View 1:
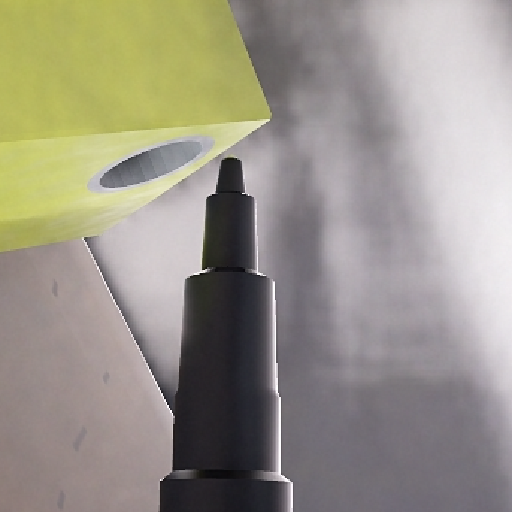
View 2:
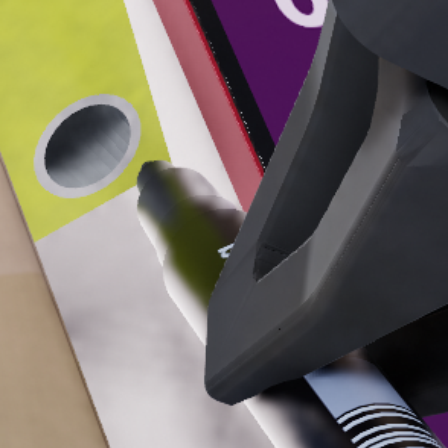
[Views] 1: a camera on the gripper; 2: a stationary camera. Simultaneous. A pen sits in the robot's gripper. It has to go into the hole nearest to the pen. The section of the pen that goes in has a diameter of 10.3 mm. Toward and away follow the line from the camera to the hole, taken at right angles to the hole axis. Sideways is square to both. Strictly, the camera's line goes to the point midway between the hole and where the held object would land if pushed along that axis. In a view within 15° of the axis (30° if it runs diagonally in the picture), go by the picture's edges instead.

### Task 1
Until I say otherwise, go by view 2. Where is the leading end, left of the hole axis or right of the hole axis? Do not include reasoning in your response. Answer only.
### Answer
Right
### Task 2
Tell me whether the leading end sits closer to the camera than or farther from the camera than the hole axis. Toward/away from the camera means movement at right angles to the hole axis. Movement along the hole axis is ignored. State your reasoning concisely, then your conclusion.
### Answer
View 2: leading end at (147, 167), hole at (87, 146)
View 1: leading end at (231, 153), hole at (151, 165)
Let g be the gap along the axis, d the offset away from view 2's camera, and s the offset to the right in view 2
s ≈ 3.7 mm
In view 2 it looks 7.2 mm out along the axis: 0.7 g + 0.72 d = 7.2
In view 1 it looks 9.0 mm across the axis (right is positive): 0.91 d + 0.41 s = 9.0
Solving: g = 1.8 mm, d = 8.2 mm
So: Farther
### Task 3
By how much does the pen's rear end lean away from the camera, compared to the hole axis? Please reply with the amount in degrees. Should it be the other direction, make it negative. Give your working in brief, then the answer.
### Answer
If it were straight, the pen would be seen about 45° from end-on
It's seen about 23° from end-on
Its rear end leans 45 - 23 = 22° closer to the camera, so its leading end points farther from the camera
So: -22
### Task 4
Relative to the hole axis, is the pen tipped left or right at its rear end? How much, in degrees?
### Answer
Left, 3°
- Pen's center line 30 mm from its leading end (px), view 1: (227, 417)
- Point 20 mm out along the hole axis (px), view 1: (213, 329)
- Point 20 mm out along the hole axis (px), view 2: (165, 228)
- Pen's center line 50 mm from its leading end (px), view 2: (249, 302)
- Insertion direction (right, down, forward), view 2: [-0.52, -0.52, 0.68]
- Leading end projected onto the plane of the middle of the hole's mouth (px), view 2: (140, 159)
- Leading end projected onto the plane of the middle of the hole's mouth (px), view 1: (225, 137)
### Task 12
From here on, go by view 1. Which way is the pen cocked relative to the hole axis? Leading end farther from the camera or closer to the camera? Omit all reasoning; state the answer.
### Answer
Farther
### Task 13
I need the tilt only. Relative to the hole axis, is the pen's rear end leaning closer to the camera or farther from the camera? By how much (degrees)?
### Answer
Closer, 8°
